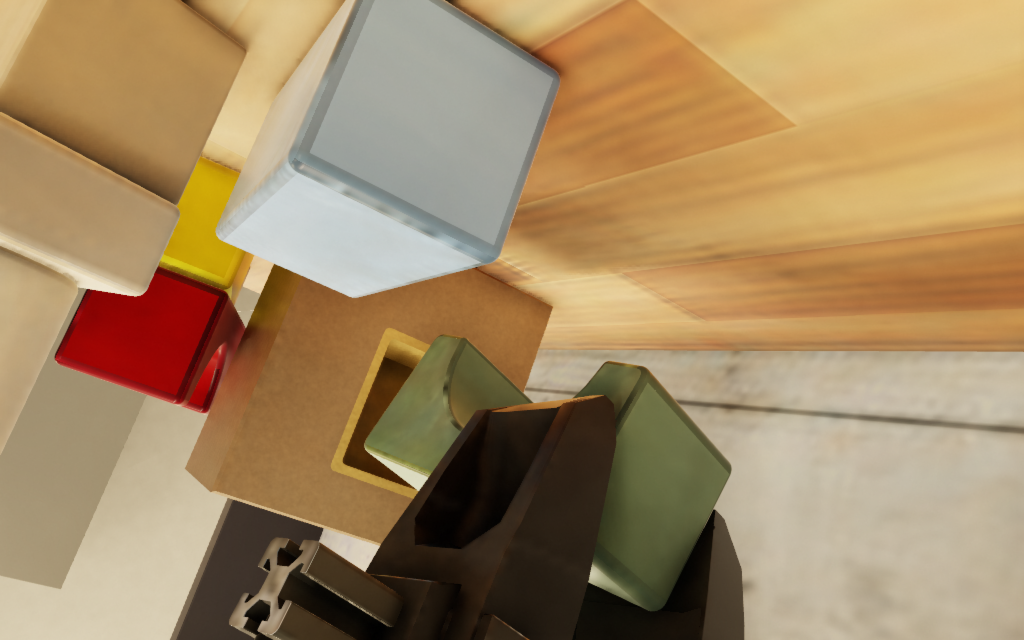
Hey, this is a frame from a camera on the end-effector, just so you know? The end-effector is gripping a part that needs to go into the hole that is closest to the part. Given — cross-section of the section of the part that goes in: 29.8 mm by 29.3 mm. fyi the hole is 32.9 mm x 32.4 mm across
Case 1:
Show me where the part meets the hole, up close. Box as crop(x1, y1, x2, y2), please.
crop(220, 90, 770, 640)
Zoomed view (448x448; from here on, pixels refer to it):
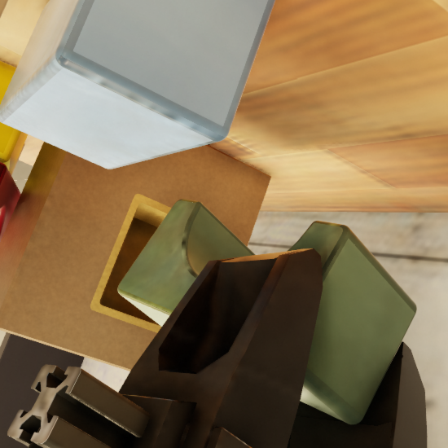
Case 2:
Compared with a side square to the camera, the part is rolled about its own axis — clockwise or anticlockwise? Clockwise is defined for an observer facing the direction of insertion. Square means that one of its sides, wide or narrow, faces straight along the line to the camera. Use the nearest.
clockwise
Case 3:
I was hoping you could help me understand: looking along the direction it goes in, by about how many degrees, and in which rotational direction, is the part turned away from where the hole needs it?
14° clockwise
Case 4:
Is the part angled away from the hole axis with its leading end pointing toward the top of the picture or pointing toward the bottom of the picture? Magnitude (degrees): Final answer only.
5° up
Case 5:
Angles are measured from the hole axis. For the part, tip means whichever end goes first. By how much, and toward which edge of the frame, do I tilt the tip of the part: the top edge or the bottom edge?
5° toward the bottom edge
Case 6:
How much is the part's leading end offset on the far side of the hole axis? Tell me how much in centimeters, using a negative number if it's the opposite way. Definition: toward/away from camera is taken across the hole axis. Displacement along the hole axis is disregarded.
-0.70
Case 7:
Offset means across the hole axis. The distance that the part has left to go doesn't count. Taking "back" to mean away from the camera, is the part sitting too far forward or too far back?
too far forward
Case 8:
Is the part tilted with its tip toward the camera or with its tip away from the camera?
It's tilted 12° with its tip toward the camera.
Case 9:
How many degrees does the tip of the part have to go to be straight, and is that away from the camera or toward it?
12°, away from the camera
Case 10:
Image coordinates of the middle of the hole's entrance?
(167, 270)
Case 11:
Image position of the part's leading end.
(183, 273)
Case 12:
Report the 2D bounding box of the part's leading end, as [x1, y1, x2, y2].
[113, 196, 243, 348]
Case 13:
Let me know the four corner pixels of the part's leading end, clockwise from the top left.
(176, 196), (243, 259), (189, 348), (113, 289)
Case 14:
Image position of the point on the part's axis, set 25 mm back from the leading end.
(242, 292)
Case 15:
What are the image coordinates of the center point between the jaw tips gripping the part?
(322, 311)
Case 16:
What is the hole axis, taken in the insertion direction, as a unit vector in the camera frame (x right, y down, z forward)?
[-0.47, 0.05, 0.88]
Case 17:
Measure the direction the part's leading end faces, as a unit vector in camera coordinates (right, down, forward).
[-0.62, -0.07, 0.78]
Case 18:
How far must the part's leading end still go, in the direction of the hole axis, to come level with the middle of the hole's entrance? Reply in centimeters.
2.86 cm
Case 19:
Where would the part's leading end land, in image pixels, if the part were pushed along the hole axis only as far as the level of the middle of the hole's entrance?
(145, 268)
